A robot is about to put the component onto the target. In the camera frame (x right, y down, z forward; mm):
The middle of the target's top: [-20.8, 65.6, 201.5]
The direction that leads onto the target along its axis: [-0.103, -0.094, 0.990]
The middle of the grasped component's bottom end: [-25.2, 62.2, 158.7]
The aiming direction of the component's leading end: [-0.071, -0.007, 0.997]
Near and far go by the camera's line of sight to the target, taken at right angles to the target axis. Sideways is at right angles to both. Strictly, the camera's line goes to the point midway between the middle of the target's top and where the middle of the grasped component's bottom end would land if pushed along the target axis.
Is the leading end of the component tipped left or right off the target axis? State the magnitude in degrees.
right, 2°
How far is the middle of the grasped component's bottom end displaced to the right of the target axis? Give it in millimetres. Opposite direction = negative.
-9.1
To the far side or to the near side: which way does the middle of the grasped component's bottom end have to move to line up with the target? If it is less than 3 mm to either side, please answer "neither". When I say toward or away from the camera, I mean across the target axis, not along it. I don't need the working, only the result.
far side
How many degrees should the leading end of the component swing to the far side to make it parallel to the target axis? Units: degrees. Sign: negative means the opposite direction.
-5
